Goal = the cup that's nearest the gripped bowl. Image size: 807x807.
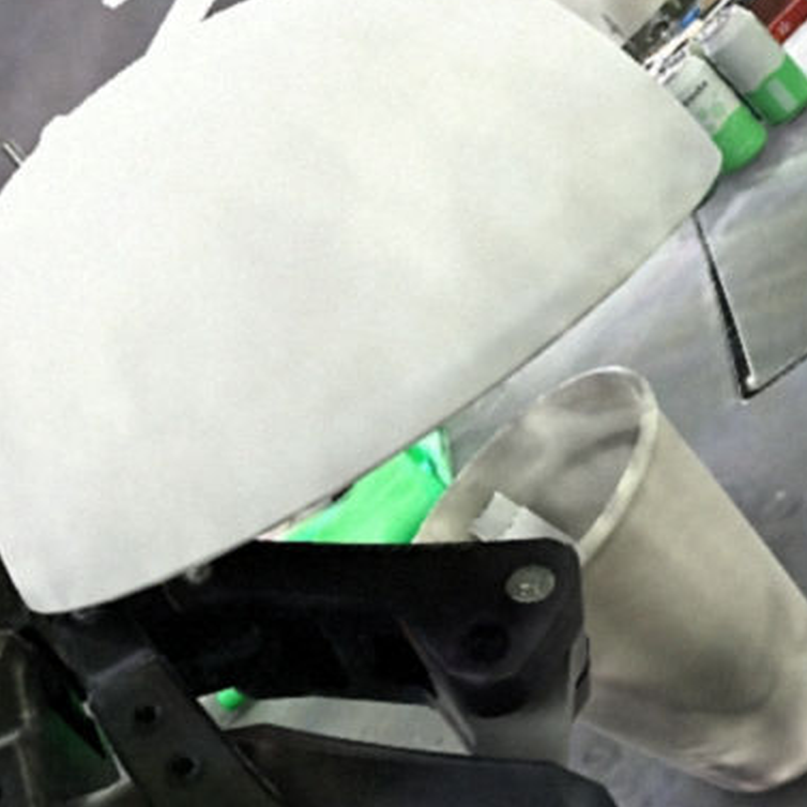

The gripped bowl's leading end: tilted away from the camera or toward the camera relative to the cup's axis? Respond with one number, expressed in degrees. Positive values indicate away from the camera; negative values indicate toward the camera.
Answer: -2
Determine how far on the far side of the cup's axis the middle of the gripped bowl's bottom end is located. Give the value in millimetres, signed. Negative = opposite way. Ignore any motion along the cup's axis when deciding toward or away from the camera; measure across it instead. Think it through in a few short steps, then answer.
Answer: Leading end at [368, 371], cup at [512, 494]
Gap along the axis ≈ 53.1 mm
Pushed straight on, it lands at [532, 516]
Its miss has a component of 30.2 px toward the camera
Scale that way ≈ 1.65 px/mm
Offset = 30.2 / 1.65 = 18.3 mm
=> -18.3
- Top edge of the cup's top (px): [621, 364]
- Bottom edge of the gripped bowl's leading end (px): [66, 557]
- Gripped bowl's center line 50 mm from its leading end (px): [247, 183]
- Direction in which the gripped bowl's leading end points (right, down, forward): [0.55, 0.83, -0.06]
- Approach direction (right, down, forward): [0.73, 0.69, 0.01]
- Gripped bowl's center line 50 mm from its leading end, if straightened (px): [205, 215]
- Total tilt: 14°
